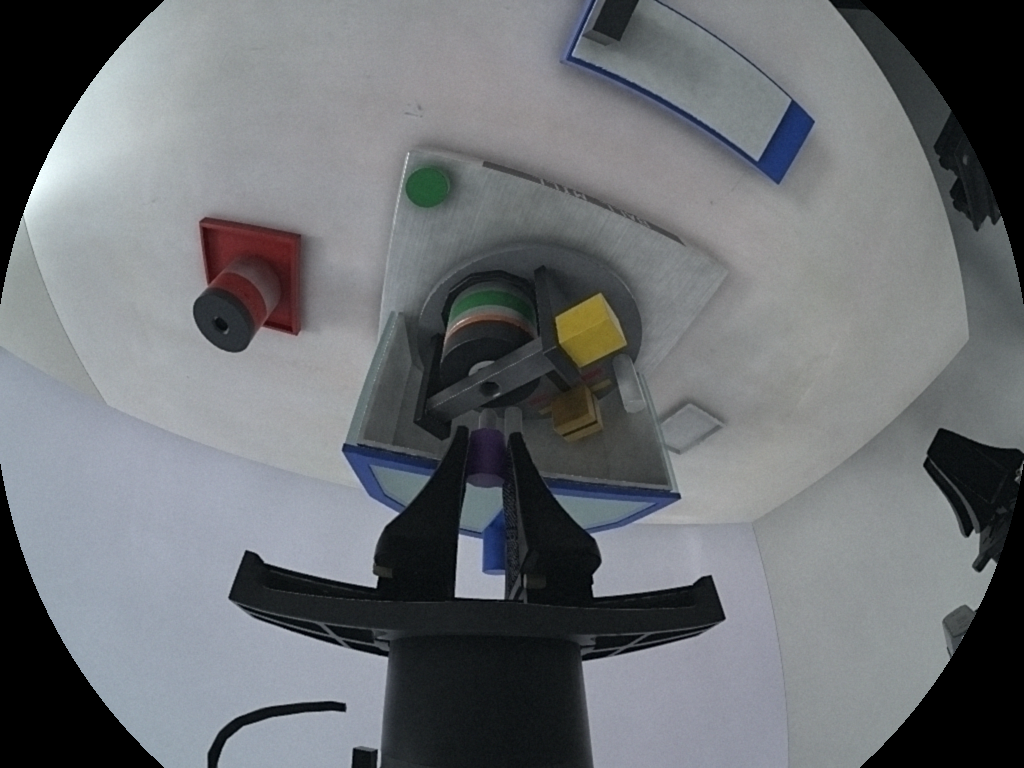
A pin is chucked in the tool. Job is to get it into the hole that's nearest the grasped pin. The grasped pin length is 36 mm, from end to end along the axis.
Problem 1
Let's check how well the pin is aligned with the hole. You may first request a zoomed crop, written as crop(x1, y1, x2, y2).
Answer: crop(430, 360, 550, 480)
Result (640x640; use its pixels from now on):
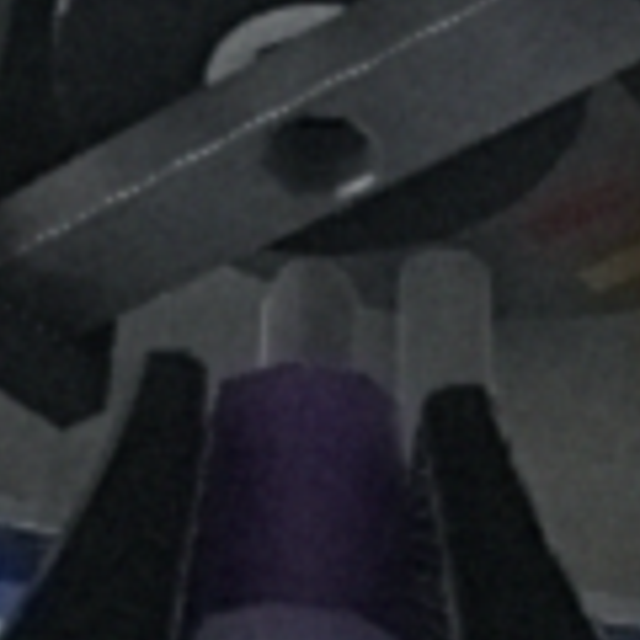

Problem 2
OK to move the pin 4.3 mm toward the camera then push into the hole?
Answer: Not yet. Tilt the pin's tail end 4 degrees toward the camera, pivoting on its leading end. Then make that move, and push it straight in.

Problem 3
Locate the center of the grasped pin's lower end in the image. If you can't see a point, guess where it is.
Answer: (313, 275)

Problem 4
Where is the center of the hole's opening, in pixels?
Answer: (319, 157)

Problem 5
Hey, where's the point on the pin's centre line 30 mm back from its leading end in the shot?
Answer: (297, 579)

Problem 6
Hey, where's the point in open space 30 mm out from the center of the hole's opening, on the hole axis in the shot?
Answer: (308, 433)

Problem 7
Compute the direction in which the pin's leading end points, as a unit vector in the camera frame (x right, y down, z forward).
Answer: [0.01, -0.78, 0.62]

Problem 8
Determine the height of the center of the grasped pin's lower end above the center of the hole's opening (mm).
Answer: 10.3 mm

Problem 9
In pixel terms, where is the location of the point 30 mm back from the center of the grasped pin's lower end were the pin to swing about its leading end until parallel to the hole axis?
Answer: (302, 568)

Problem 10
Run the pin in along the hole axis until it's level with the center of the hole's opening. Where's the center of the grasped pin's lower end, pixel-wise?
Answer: (316, 188)
